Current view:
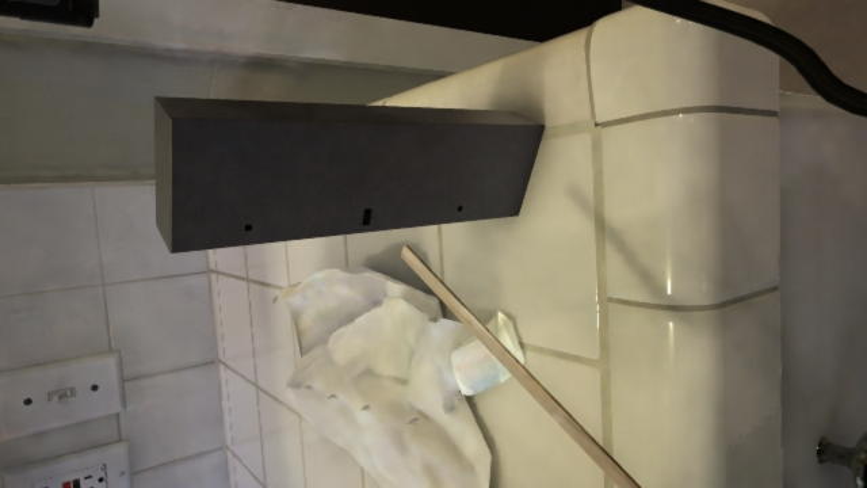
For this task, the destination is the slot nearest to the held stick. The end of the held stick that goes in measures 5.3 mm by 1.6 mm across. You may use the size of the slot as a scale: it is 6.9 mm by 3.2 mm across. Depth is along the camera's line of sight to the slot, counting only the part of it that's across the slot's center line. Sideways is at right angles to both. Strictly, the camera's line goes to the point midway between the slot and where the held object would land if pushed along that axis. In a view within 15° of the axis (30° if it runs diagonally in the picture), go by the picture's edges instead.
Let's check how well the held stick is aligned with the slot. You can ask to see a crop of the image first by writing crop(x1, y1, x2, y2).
crop(340, 180, 480, 320)
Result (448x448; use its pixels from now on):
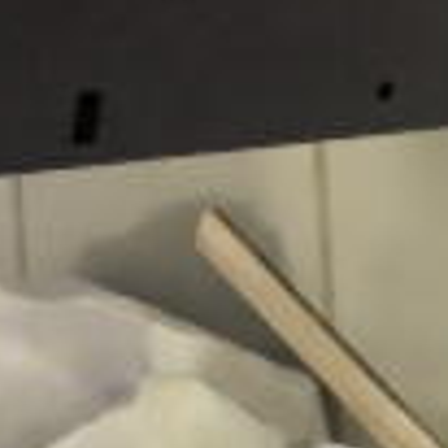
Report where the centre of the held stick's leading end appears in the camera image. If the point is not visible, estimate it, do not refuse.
(203, 223)
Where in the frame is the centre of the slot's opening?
(87, 118)
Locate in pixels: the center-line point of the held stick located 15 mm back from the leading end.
(296, 319)
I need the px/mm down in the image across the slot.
8.7
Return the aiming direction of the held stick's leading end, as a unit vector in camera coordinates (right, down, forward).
[-0.65, -0.65, 0.40]
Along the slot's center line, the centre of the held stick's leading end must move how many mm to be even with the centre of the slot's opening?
26.3 mm
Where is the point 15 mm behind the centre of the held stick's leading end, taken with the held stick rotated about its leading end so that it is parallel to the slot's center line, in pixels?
(282, 295)
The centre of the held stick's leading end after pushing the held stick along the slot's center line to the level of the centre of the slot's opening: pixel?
(84, 113)
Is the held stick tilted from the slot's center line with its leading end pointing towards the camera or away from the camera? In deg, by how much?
20 degrees towards
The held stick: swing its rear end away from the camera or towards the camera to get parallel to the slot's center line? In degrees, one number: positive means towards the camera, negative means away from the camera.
20
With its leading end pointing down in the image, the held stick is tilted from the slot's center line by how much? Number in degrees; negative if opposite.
-3
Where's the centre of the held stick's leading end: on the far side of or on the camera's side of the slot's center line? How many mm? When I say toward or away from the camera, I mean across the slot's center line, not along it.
0.8 mm to the camera's side
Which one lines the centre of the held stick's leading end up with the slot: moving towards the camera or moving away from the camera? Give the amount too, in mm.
0.8 mm away
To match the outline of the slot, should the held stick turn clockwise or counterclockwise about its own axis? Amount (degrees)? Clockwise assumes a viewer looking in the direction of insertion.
Can't tell exactly from this view: probably between 20 degrees clockwise and 9 degrees counterclockwise. A closer look or another angle would help.
